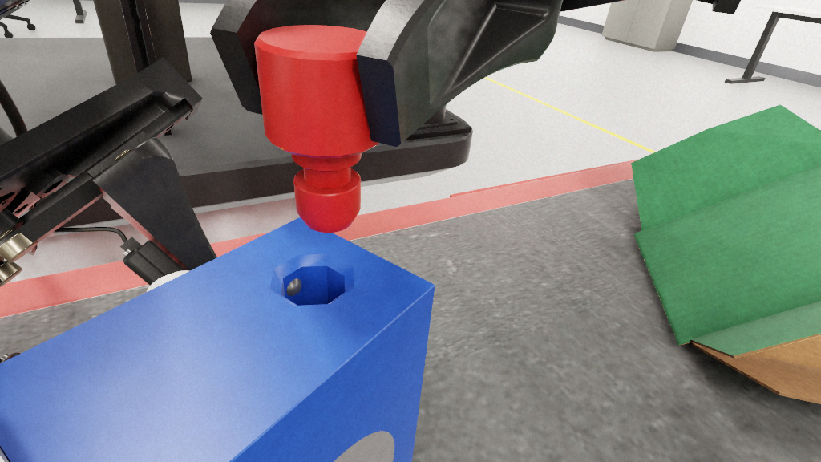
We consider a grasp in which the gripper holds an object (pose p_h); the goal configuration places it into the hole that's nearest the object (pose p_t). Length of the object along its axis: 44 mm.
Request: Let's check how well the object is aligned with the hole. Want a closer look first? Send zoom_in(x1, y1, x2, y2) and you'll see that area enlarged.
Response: zoom_in(150, 0, 590, 440)
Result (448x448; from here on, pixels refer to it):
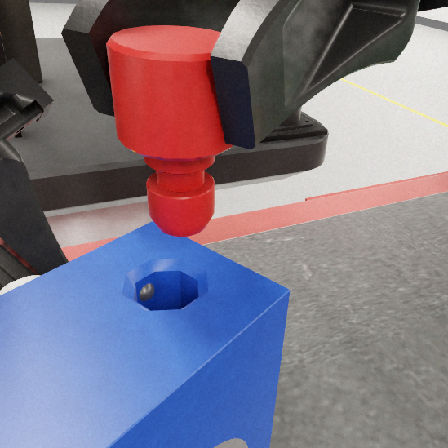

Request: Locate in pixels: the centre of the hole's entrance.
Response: (166, 282)

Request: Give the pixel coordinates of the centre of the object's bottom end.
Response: (182, 223)

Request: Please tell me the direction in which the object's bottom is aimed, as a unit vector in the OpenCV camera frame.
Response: [-0.07, 0.82, 0.57]

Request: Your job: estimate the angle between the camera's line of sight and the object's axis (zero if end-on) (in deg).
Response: 56

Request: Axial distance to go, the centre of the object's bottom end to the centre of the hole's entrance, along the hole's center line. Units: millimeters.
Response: 17.7 mm

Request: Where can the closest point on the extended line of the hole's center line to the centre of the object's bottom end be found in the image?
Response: (163, 226)

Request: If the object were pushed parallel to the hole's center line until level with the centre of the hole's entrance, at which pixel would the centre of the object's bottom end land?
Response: (183, 279)

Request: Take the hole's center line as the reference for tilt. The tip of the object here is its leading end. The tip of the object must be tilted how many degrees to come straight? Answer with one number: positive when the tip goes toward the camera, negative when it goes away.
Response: +2°

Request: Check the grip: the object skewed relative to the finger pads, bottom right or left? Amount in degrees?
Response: 0°

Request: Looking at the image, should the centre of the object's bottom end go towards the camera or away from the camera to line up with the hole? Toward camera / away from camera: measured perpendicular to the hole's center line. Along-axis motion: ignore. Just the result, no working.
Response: Towards

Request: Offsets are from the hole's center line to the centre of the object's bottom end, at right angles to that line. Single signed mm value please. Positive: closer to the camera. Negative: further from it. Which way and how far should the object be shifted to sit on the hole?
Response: 1.3

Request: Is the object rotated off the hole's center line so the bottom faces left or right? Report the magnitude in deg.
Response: 1° right

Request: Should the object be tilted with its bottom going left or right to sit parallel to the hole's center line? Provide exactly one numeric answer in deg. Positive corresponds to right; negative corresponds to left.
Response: -1
